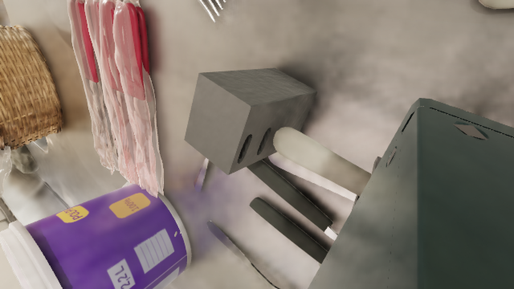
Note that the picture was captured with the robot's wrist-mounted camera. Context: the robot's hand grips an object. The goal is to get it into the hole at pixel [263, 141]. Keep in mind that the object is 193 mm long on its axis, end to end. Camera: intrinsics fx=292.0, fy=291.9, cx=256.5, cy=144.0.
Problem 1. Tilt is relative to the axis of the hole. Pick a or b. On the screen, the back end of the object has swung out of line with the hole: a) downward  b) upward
b

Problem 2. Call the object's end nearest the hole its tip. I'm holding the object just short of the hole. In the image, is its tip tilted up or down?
Down

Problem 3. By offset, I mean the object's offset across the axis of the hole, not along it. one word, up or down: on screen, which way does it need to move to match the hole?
down
